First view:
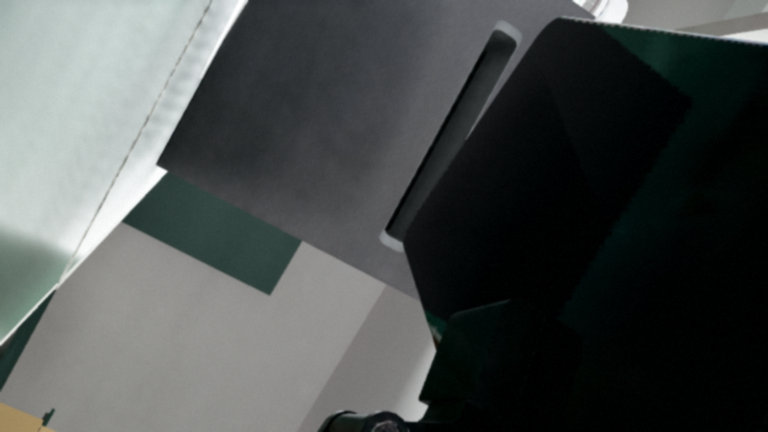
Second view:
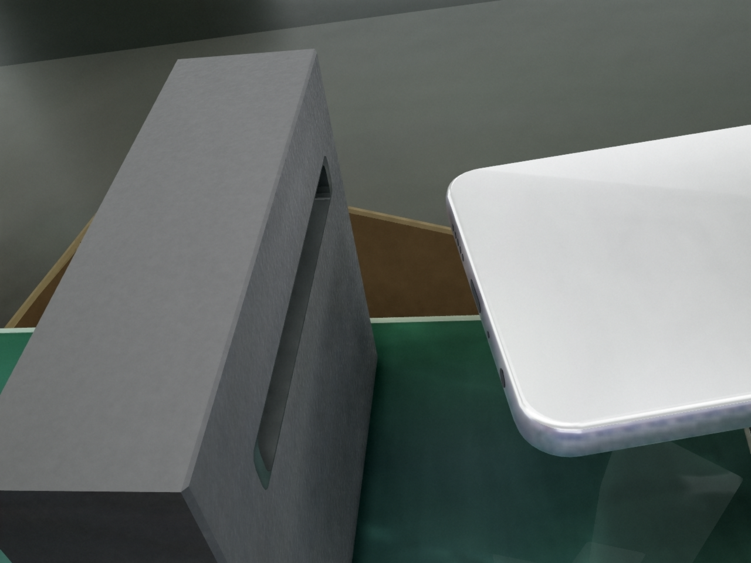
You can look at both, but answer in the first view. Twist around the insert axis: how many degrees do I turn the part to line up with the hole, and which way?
2°, counterclockwise

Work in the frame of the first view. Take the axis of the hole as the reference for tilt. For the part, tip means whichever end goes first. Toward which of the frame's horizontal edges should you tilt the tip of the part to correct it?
Toward the bottom edge

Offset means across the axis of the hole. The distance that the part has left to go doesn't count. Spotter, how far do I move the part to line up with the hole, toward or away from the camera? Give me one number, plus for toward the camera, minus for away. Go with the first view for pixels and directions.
-2 mm

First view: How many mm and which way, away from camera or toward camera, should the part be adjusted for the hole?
2 mm away from the camera.

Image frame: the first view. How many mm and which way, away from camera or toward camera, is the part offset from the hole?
2 mm toward the camera.

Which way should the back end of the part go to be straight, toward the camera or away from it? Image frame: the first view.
Away from the camera, by 7°.

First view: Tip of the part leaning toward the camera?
No
